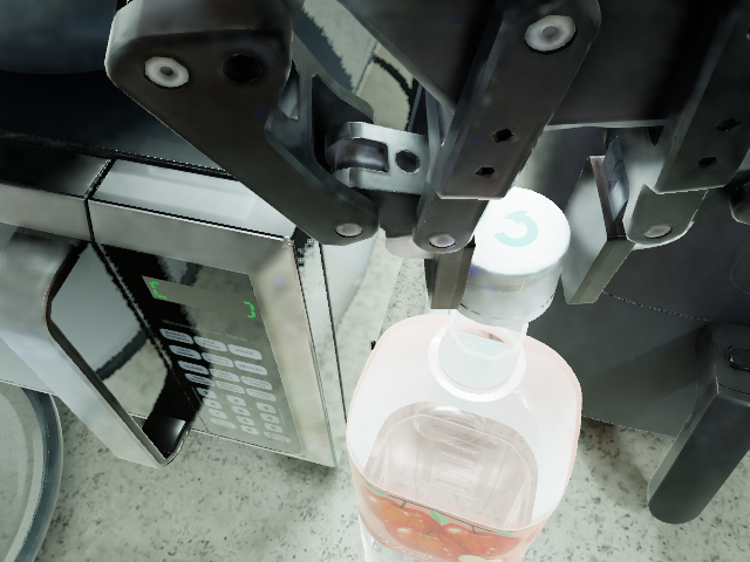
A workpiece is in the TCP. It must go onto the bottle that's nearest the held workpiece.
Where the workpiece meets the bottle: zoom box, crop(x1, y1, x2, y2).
crop(390, 180, 610, 400)
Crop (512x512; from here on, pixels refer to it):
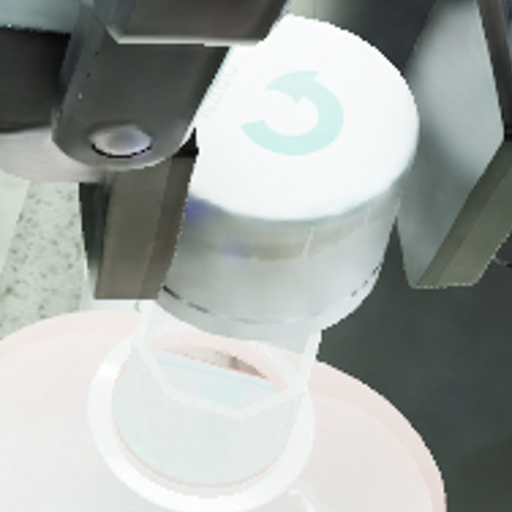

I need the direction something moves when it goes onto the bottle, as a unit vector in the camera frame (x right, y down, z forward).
[0.02, 0.58, 0.81]

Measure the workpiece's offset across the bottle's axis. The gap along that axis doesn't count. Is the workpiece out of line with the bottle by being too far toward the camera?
Yes

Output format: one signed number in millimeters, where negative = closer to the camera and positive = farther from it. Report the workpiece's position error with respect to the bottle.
-1.6

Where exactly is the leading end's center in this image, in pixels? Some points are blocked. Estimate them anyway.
[249, 234]

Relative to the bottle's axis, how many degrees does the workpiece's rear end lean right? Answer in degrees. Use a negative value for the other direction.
-1

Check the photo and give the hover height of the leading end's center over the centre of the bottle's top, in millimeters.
25.5 mm

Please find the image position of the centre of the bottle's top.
[227, 336]

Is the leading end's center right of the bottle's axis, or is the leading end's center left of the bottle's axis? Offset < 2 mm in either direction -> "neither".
neither

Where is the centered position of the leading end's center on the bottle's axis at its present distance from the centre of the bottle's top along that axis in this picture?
[254, 224]

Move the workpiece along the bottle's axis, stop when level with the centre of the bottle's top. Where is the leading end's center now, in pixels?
[222, 346]
